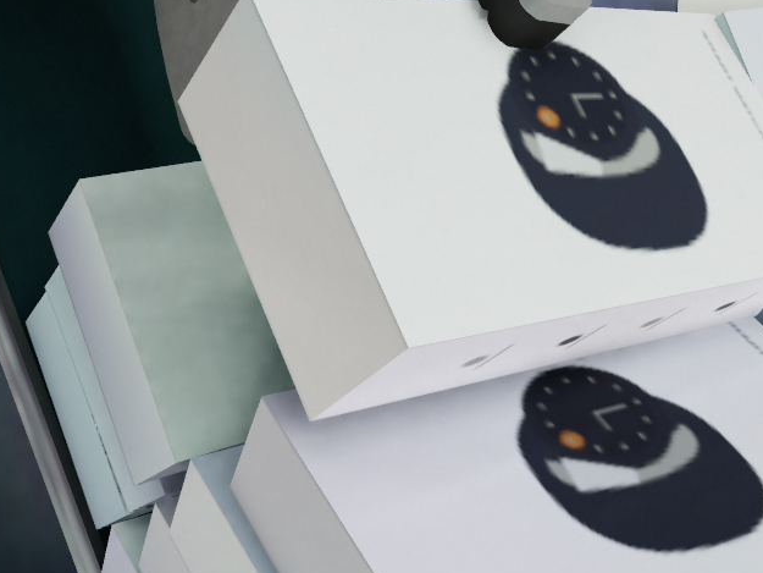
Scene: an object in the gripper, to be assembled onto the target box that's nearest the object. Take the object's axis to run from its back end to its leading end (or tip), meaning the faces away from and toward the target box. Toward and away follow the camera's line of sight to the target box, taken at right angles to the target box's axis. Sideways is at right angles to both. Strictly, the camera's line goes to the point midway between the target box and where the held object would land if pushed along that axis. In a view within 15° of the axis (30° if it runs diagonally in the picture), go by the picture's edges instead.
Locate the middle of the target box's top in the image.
(371, 264)
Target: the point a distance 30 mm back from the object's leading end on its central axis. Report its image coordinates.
(583, 153)
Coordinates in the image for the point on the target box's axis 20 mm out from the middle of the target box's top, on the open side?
(410, 236)
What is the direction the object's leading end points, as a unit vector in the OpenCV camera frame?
[-0.42, 0.37, 0.83]
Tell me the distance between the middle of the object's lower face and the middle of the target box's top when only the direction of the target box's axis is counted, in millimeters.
43.5 mm
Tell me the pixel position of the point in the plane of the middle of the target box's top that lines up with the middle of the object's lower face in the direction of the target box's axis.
(398, 286)
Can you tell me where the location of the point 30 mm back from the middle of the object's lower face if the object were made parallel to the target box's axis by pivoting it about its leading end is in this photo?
(583, 170)
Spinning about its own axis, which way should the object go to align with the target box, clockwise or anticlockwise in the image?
It should go anticlockwise.
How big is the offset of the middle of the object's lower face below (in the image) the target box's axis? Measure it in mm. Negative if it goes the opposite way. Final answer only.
9.8
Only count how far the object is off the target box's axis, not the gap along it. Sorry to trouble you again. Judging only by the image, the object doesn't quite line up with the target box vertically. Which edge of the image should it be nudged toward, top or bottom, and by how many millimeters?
Top, 9.8 mm
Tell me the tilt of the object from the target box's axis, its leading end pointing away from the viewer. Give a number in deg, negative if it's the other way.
-7.5
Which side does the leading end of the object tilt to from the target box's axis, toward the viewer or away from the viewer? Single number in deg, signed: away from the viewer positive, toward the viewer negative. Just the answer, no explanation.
-7.5
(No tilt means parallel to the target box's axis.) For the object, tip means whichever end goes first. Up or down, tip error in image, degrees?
Down 6.2°
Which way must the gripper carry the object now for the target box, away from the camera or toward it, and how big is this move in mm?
Toward the camera, 4.2 mm.
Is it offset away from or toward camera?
Away
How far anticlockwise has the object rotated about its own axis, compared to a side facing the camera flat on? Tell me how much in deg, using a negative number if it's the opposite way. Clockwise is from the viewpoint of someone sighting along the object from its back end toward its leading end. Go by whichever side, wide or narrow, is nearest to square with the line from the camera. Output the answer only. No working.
-21.7
